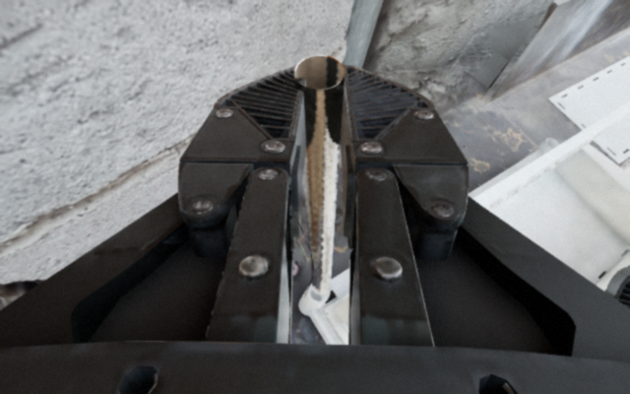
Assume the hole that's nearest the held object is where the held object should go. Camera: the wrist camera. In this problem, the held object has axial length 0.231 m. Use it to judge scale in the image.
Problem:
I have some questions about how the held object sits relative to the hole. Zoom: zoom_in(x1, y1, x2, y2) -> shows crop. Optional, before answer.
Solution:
zoom_in(270, 240, 370, 340)
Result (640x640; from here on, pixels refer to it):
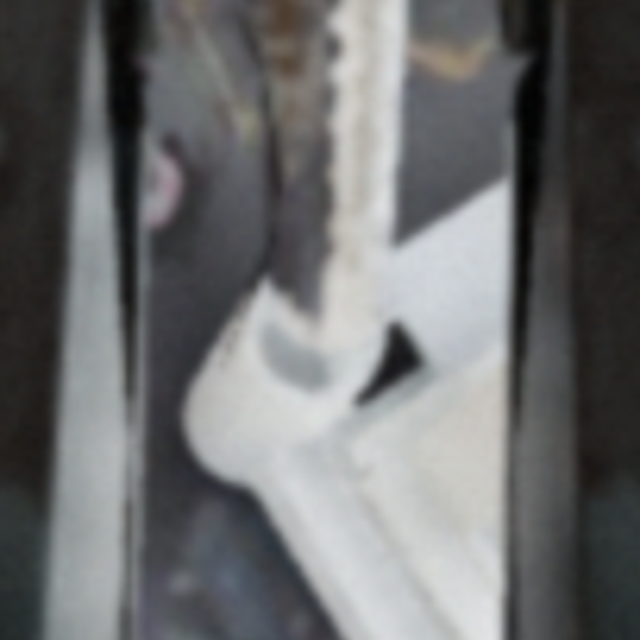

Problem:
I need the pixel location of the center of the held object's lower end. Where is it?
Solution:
(329, 294)

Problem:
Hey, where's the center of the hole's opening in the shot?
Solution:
(313, 330)

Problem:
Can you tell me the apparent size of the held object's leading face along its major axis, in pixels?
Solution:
116

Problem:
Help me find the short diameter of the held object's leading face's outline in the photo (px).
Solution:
114

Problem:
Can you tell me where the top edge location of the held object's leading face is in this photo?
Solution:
(328, 237)

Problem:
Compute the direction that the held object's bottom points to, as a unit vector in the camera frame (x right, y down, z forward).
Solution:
[0.02, 0.50, 0.87]

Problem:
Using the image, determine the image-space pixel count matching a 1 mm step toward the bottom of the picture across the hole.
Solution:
7.3

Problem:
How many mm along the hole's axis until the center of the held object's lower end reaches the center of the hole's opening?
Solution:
Can't tell exactly from this far: probably 0 to 28 mm. A closer look would settle it.

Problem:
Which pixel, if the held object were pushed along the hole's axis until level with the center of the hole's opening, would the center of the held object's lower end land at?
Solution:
(315, 312)

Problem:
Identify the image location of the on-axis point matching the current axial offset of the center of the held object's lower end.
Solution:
(326, 312)

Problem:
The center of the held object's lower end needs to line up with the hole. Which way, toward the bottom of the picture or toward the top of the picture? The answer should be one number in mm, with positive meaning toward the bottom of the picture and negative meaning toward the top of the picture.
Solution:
2.5

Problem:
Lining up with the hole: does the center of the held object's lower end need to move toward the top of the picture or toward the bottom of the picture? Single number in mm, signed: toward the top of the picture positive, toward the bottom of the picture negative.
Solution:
-2.5

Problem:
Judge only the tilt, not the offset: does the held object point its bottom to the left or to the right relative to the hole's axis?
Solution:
right

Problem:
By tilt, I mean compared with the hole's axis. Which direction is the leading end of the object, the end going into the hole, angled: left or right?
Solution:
right
